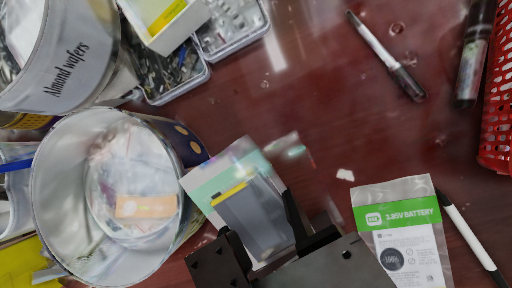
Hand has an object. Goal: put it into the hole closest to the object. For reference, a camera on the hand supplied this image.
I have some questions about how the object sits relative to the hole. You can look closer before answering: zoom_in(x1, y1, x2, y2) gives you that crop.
zoom_in(140, 88, 340, 288)
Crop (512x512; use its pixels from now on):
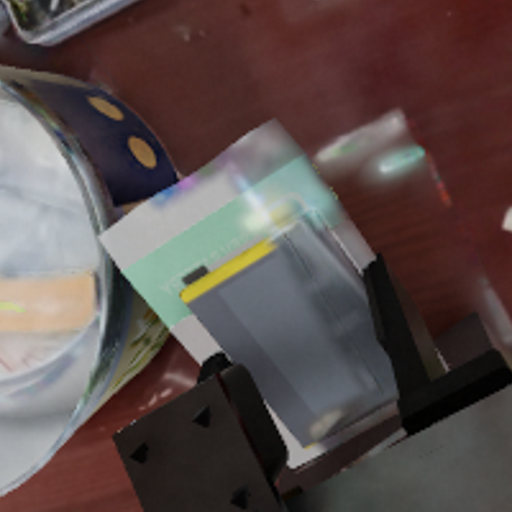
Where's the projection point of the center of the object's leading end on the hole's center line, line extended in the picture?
(358, 443)
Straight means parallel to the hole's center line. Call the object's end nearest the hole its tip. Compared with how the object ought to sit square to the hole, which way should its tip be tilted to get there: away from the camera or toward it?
Toward it
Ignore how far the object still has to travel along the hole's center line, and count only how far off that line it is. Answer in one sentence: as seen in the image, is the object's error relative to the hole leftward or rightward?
Its error is rightward.
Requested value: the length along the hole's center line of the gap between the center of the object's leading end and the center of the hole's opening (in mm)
6.3 mm
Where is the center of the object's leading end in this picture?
(374, 427)
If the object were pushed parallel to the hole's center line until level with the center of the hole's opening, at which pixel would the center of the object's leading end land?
(384, 440)
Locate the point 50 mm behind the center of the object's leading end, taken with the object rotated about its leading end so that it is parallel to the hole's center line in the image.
(299, 331)
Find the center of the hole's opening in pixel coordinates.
(368, 455)
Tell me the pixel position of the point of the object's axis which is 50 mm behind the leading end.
(307, 341)
